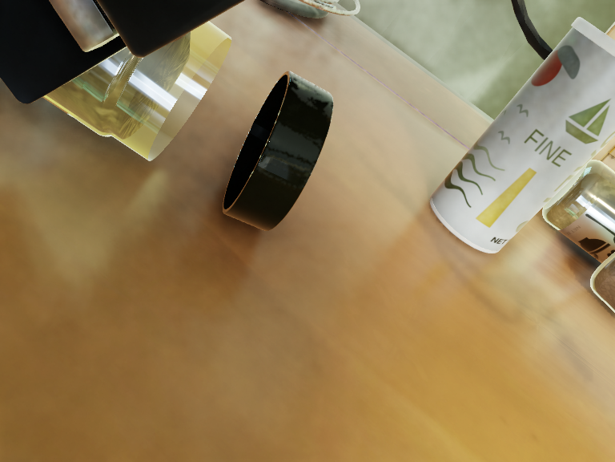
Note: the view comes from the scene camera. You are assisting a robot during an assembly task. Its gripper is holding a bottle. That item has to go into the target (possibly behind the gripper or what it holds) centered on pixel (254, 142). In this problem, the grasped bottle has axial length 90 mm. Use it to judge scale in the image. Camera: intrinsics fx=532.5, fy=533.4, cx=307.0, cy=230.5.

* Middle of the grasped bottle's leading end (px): (190, 100)
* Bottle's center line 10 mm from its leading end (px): (158, 78)
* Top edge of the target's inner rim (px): (285, 74)
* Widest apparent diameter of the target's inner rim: 148 px
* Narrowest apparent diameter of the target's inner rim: 20 px
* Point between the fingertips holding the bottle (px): (52, 36)
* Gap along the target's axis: 20.4 mm
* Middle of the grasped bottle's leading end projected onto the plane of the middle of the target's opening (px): (258, 133)
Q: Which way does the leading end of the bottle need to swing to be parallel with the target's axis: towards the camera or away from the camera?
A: Away
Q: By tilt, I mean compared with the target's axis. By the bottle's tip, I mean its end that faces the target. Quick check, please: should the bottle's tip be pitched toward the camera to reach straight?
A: No
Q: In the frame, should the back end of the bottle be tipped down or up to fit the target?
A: down
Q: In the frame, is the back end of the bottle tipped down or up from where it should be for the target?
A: up
